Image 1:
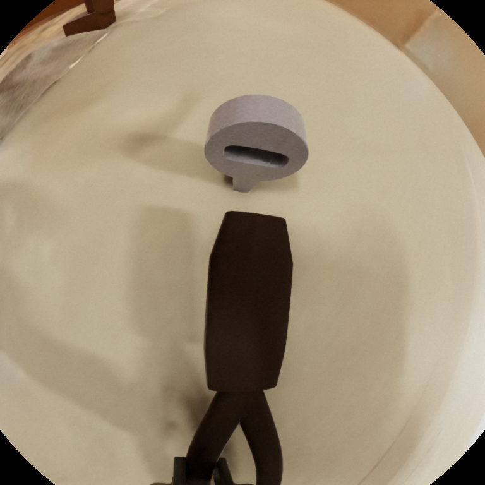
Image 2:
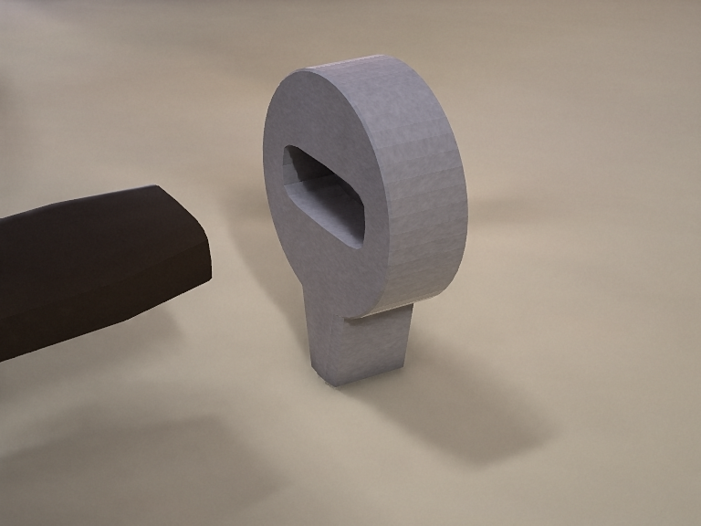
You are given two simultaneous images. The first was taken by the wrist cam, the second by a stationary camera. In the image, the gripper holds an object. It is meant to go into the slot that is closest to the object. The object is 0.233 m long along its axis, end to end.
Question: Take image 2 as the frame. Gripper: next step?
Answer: Tilt the object's back end 5 degrees up in the image, pivoting on its leading end. Shift the object 0.6 mm up in the image. Then push it straight in.
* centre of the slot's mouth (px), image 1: [256, 157]
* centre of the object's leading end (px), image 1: [254, 216]
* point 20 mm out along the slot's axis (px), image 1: [255, 190]
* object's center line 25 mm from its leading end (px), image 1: [252, 271]
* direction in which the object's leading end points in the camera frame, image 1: [0.05, -0.99, 0.13]
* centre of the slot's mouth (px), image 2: [322, 195]
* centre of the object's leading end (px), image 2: [182, 230]
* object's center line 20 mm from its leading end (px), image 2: [91, 260]
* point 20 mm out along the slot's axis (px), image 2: [238, 214]
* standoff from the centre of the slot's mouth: 32.9 mm
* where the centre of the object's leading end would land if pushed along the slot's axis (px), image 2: [322, 198]
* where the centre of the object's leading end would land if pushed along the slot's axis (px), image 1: [256, 157]
